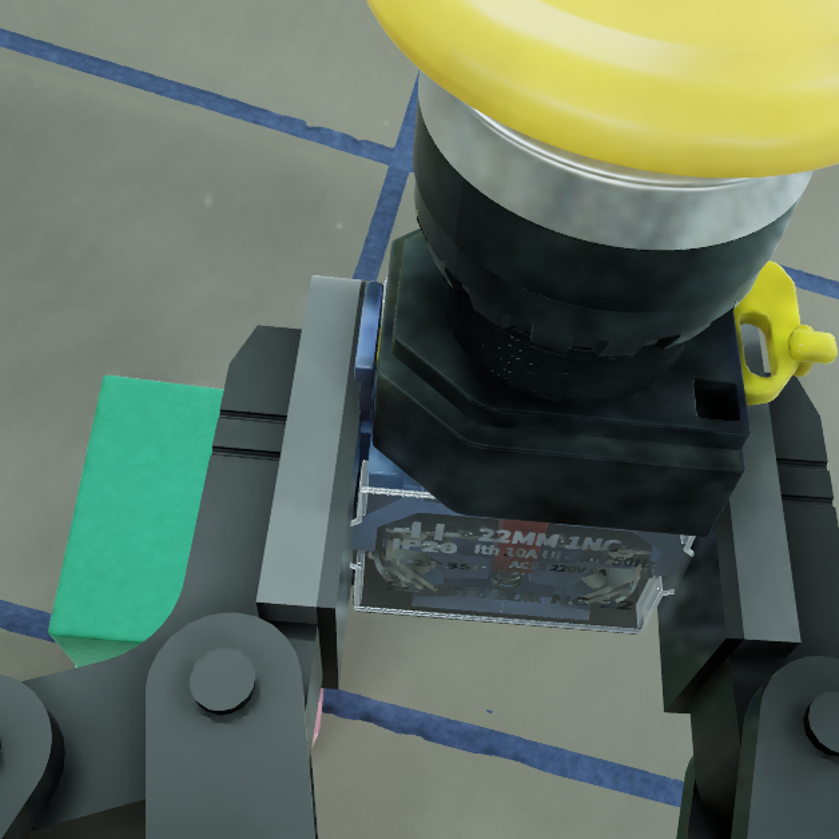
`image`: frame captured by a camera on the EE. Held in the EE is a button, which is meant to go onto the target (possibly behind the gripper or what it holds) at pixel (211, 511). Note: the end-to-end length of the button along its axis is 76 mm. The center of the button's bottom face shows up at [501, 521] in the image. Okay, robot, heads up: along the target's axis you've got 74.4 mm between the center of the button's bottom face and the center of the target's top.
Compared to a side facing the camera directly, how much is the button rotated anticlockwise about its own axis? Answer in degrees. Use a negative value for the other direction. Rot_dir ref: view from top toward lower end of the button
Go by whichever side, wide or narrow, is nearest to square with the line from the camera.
11
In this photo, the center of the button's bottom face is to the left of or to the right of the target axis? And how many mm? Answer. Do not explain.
Right, 38 mm
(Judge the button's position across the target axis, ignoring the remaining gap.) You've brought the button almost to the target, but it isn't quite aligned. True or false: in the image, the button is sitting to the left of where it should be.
False
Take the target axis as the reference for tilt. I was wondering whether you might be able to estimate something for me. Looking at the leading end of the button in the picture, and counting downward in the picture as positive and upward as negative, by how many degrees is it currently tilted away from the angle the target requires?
+13°
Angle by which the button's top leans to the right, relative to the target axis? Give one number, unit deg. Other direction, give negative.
-4
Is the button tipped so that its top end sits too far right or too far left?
left
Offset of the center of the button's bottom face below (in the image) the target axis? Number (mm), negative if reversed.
23
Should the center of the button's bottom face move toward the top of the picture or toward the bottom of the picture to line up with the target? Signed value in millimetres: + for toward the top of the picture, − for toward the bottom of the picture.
23
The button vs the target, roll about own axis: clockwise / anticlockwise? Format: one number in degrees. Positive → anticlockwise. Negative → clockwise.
-1
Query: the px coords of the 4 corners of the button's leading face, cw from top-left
[361, 415], [642, 442], [656, 639], [337, 613]
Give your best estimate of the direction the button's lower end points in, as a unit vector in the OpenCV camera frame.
[-0.12, 0.59, 0.80]
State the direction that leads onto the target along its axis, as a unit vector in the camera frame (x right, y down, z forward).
[-0.19, 0.39, 0.90]
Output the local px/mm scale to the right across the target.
5.7
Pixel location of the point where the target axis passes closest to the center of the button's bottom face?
[185, 320]
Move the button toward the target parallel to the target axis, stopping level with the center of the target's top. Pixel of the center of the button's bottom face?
[417, 644]
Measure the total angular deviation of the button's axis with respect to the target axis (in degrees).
14 degrees
